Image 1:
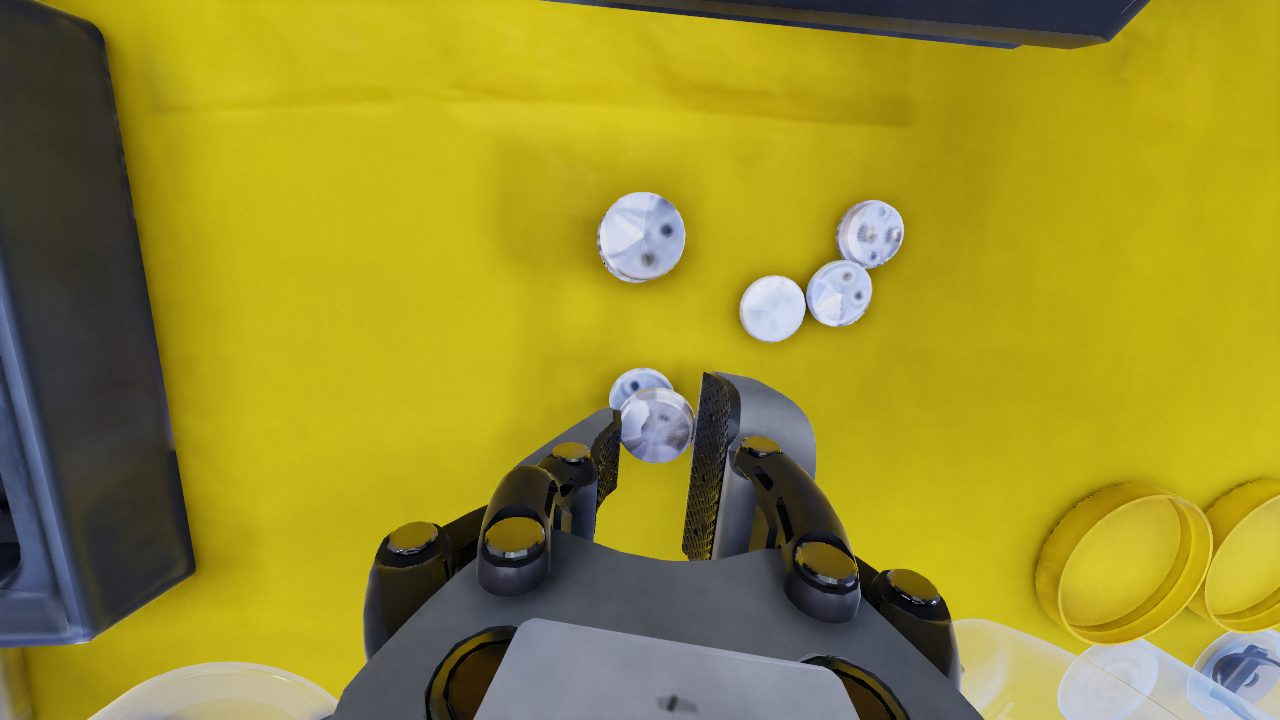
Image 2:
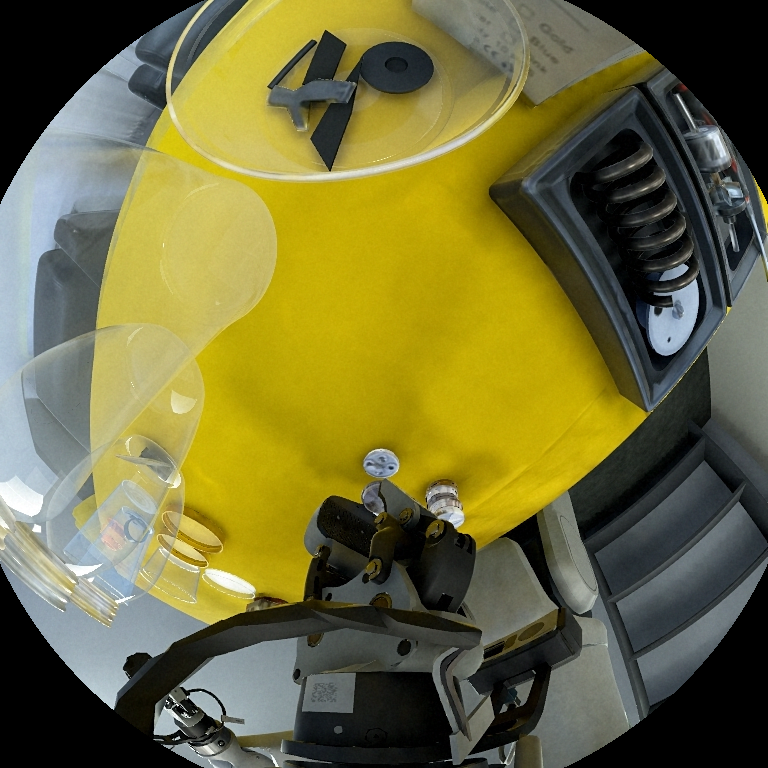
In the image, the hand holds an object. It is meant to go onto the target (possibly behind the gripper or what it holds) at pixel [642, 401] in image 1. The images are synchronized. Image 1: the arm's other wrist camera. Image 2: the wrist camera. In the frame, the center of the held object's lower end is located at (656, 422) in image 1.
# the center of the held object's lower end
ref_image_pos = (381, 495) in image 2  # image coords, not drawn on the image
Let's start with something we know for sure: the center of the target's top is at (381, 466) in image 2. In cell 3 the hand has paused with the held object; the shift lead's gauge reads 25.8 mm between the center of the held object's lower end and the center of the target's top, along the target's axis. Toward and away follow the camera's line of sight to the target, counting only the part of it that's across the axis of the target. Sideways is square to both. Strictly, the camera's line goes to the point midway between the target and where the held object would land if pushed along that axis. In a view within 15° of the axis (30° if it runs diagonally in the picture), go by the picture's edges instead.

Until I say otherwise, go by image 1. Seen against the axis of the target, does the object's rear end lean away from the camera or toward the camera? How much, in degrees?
Away, 2°
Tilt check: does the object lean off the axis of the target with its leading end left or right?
Right
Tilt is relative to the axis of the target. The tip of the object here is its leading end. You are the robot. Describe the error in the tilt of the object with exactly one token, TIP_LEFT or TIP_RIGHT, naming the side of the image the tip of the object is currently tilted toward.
TIP_RIGHT
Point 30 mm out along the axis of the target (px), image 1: (654, 430)
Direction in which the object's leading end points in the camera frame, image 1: [0.03, -0.31, 0.95]
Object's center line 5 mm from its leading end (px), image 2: (381, 499)
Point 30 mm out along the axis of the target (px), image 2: (381, 498)
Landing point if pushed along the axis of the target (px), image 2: (381, 467)
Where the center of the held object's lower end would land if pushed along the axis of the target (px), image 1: (645, 399)
